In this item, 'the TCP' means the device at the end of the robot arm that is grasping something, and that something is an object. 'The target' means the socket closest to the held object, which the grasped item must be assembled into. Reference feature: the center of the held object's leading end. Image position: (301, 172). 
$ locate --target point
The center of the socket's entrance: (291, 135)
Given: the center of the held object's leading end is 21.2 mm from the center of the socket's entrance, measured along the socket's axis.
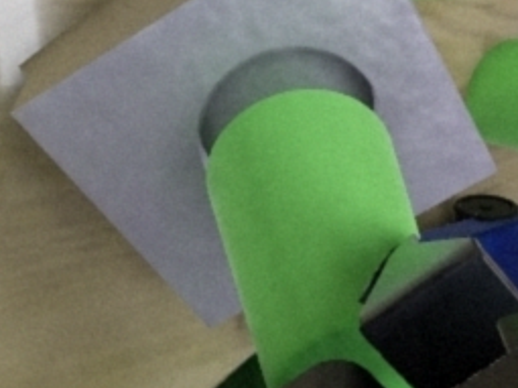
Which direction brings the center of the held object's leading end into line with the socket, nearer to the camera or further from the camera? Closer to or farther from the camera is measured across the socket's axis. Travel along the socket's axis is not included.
nearer
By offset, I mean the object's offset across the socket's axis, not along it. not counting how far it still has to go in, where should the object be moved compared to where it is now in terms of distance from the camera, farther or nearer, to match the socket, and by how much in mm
nearer, 3 mm
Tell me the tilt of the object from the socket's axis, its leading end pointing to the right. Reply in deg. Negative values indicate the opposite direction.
-1
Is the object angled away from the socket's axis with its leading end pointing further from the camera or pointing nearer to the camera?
nearer
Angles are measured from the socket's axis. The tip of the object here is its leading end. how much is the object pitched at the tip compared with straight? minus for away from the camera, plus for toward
+5°
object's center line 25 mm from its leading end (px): (316, 221)
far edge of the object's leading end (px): (320, 240)
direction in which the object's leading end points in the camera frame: [-0.17, -0.56, 0.81]
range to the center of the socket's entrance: 24.4 cm
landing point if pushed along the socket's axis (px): (293, 142)
